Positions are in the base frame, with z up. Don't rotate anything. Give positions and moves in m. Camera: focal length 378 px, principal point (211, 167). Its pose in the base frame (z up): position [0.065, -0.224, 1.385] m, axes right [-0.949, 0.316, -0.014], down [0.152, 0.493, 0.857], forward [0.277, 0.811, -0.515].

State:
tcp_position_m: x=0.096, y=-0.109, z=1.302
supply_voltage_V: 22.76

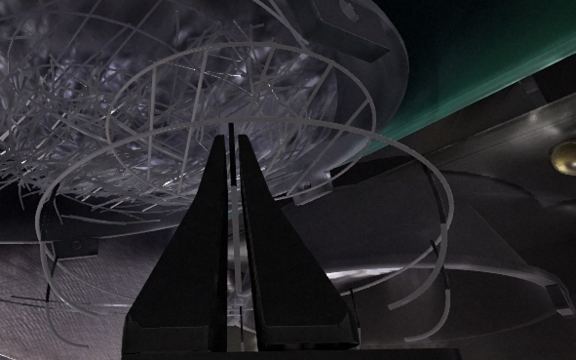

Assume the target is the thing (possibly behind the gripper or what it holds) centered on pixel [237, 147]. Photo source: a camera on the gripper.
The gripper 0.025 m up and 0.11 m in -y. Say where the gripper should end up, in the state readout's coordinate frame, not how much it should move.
x=0.096, y=-0.219, z=1.327
